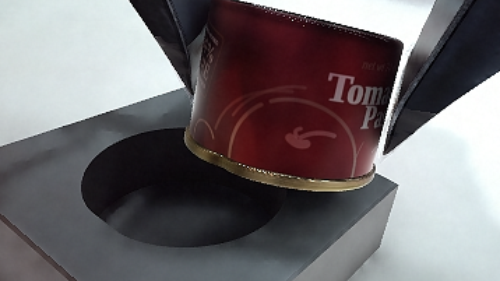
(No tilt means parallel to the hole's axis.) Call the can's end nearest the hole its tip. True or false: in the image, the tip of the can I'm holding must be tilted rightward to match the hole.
True
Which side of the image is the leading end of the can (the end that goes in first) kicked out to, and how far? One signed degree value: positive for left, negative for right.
5°
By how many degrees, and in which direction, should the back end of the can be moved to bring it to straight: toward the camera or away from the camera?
16°, toward the camera
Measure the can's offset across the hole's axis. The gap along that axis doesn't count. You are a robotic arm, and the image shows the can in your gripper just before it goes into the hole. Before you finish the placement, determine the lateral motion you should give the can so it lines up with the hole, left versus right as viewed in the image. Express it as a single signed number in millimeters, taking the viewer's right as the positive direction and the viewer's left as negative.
-24.7 mm
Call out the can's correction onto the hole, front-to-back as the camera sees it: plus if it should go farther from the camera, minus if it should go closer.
-1.9 mm
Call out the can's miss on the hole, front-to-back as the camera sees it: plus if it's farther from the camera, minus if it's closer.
+1.9 mm
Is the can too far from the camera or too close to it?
Too far from the camera, by 1.9 mm.
